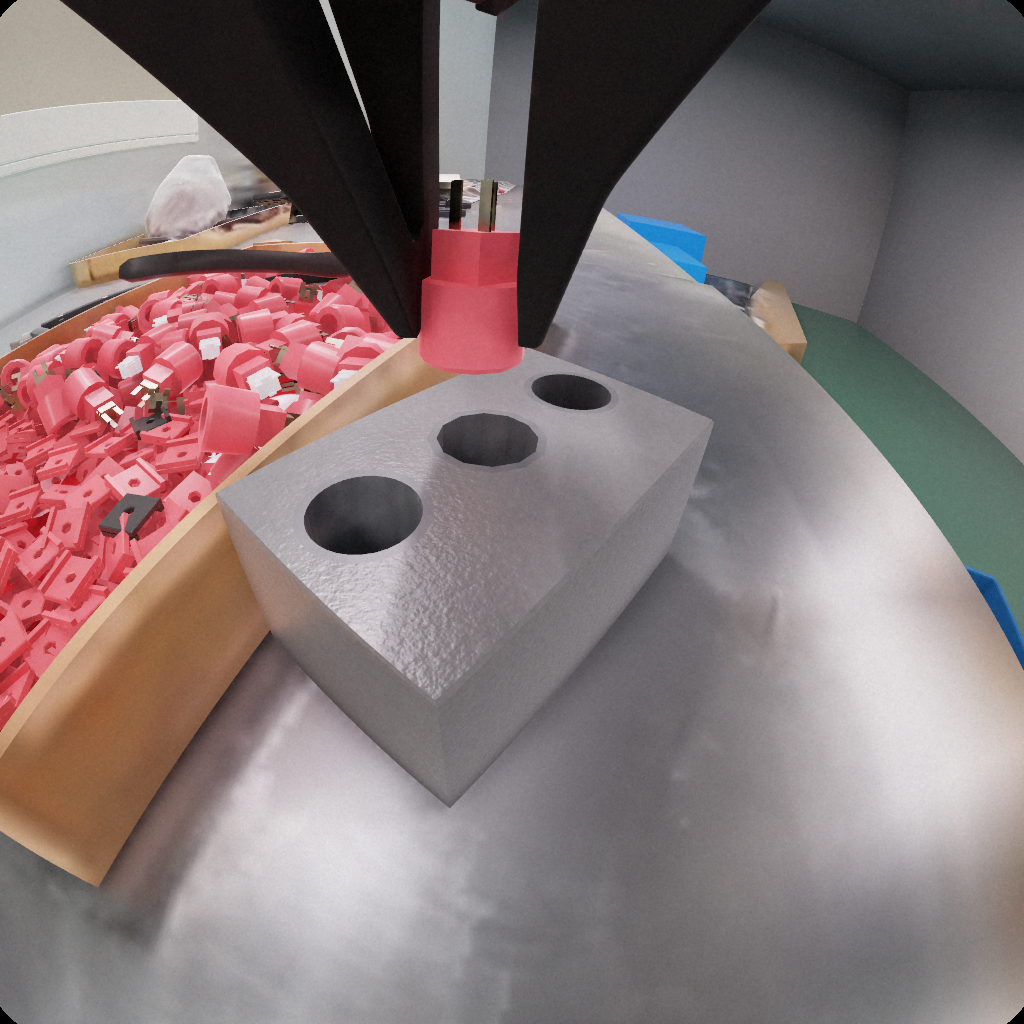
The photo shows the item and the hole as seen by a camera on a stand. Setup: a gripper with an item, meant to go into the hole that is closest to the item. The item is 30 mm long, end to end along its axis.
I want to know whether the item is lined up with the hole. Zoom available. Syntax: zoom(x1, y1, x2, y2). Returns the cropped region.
zoom(250, 140, 650, 540)
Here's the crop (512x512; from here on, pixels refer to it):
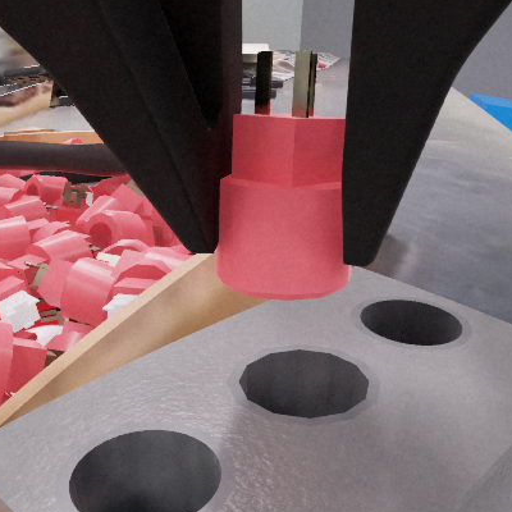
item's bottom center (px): (283, 280)
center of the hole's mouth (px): (304, 380)
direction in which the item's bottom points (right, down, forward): [-0.07, 0.82, 0.57]
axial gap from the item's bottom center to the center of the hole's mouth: 14 mm
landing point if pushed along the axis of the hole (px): (280, 372)
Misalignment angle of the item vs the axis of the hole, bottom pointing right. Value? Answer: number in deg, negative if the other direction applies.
0
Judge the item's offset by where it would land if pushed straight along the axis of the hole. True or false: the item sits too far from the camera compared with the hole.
True
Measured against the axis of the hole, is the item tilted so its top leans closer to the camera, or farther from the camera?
farther
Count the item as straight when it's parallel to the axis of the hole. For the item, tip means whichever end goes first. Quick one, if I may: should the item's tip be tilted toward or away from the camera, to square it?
Away
